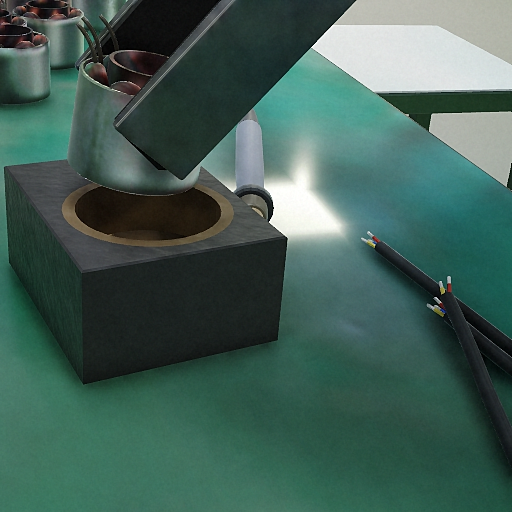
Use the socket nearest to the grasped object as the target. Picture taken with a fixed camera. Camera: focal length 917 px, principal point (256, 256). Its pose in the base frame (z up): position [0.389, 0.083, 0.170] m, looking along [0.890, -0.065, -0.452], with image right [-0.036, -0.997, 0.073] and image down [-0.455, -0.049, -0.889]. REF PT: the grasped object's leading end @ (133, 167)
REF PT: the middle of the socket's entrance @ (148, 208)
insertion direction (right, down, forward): [-0.07, 0.89, 0.45]
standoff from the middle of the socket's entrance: 11.0 mm
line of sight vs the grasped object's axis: 67°

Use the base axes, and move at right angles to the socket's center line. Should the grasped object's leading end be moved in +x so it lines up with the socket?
no

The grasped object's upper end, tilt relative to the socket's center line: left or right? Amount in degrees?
right, 8°

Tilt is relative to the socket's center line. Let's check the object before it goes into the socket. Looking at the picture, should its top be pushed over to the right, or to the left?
Left

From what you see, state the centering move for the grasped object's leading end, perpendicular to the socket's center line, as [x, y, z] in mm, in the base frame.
[-9.1, -6.2, 0.0]
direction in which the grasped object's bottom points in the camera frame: [-0.22, 0.87, 0.44]
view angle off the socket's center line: 66°
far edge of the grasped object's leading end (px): (134, 143)

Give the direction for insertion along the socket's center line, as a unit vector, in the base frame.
[0.00, 0.00, -1.00]
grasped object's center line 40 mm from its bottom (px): (153, 54)
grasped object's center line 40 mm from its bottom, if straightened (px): (134, 52)

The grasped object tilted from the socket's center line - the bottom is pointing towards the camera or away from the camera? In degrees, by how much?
away, 1°

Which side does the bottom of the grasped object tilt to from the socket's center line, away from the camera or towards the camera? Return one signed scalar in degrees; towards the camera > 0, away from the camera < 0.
-1

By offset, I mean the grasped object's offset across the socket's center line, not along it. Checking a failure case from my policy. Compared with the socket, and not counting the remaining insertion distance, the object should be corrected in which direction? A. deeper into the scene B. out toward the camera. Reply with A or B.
B

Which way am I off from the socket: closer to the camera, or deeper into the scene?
Deeper into the scene.

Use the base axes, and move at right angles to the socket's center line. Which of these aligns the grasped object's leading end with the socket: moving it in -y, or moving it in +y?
-y

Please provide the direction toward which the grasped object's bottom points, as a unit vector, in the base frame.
[0.01, 0.15, -0.99]
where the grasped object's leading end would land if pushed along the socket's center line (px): (132, 196)
